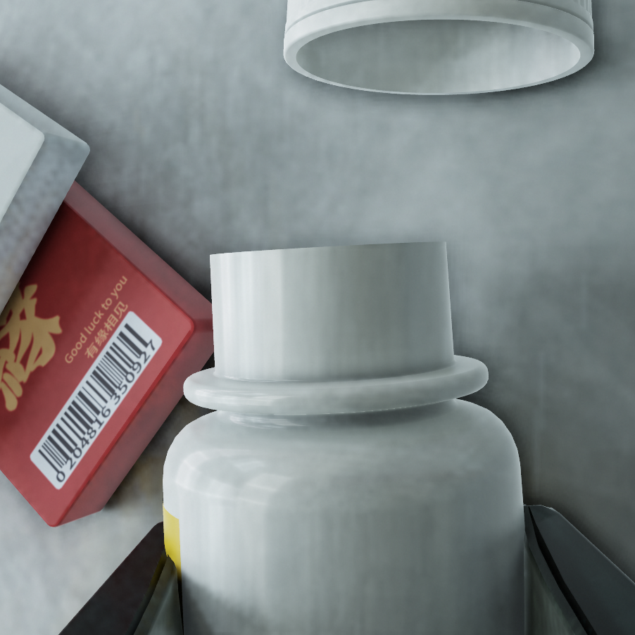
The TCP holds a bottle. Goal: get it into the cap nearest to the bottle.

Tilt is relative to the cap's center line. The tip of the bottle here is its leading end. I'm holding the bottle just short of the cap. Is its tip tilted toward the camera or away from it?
Toward the camera.

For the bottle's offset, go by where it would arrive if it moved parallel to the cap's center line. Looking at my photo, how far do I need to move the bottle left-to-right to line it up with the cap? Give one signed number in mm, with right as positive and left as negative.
+10.9 mm

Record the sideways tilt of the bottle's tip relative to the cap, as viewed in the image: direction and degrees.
Left, 4.9°

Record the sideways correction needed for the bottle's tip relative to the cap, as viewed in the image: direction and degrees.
Right, 4.9°

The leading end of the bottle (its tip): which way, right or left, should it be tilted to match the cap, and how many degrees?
Right, 4.9°
